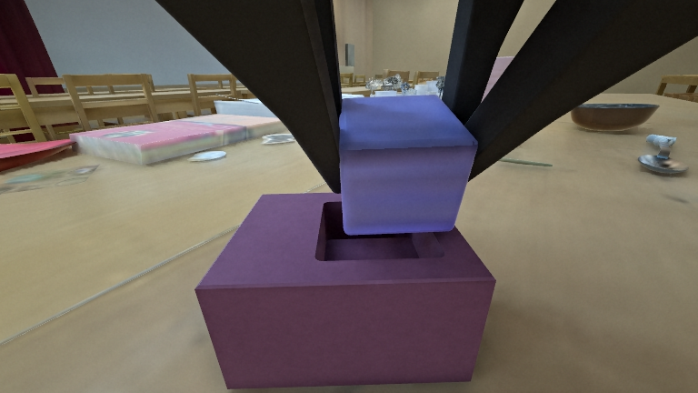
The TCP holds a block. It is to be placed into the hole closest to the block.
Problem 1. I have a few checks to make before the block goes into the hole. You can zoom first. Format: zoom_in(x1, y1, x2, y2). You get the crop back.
zoom_in(240, 20, 560, 340)
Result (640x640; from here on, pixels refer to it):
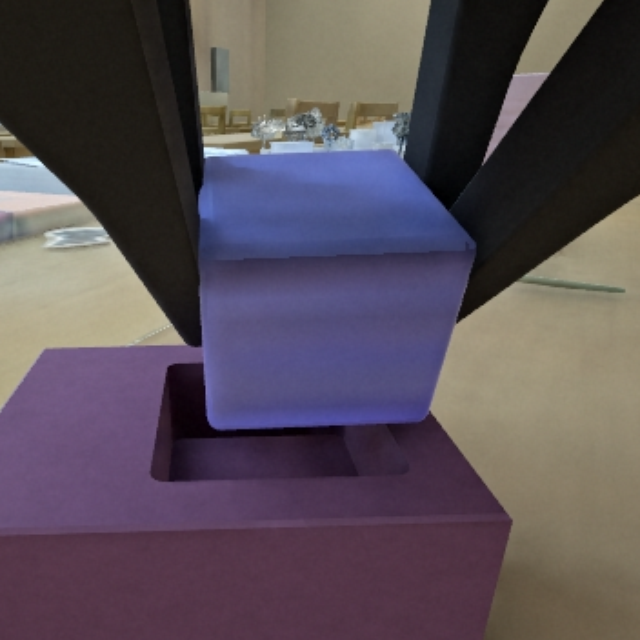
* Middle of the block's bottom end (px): (301, 358)
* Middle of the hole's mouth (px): (267, 408)
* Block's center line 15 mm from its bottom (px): (309, 270)
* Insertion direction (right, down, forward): [0.02, 0.91, 0.40]
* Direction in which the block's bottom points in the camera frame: [0.03, 0.78, 0.62]
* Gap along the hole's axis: 6 mm
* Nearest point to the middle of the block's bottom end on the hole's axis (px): (268, 371)
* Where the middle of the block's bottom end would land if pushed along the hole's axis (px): (299, 393)
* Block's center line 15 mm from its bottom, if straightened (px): (305, 260)
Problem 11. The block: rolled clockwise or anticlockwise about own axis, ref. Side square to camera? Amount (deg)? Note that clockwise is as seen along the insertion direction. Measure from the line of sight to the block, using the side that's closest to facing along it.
11 deg anticlockwise
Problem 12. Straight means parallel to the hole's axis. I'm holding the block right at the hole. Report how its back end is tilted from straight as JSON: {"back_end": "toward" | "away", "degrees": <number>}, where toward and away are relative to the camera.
{"back_end": "toward", "degrees": 15}
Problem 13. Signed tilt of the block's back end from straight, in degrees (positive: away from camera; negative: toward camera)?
-15°
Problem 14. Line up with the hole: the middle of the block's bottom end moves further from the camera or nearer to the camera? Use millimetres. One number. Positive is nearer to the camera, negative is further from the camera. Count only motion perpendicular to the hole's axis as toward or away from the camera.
5
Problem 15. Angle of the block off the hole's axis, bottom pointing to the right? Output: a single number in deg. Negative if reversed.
-1
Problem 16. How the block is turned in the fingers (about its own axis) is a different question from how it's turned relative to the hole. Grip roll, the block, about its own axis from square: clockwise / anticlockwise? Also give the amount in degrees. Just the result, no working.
1 deg anticlockwise
